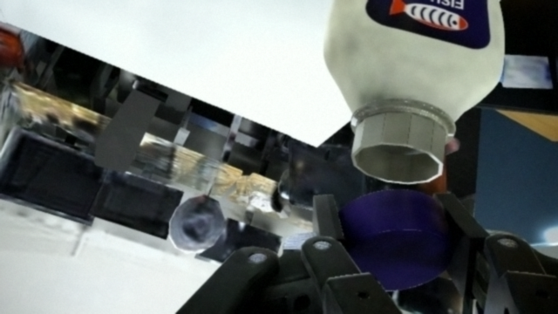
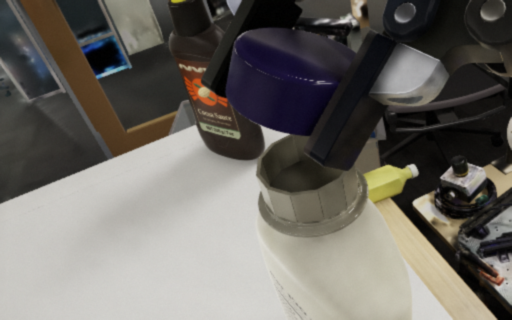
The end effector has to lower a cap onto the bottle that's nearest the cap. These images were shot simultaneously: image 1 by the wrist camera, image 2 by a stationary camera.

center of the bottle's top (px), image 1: (396, 165)
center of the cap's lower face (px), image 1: (386, 223)
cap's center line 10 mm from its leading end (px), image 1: (390, 247)
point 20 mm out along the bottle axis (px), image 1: (388, 212)
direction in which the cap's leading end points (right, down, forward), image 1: [0.01, -0.71, 0.70]
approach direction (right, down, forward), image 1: [0.24, -0.88, 0.40]
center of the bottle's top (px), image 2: (304, 160)
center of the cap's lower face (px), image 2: (289, 101)
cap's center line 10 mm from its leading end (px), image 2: (295, 73)
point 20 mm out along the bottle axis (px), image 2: (292, 113)
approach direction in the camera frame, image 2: [0.25, 0.75, 0.61]
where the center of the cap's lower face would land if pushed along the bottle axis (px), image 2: (303, 159)
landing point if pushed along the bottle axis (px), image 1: (394, 164)
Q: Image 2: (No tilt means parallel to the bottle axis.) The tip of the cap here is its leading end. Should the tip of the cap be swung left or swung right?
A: It should be swung right.
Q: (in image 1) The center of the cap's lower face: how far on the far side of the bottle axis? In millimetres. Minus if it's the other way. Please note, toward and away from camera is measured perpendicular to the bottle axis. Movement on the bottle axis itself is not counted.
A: -0.1
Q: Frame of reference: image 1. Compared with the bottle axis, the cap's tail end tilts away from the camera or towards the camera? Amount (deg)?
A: 18° towards
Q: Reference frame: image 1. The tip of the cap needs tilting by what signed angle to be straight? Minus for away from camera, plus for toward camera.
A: +18°
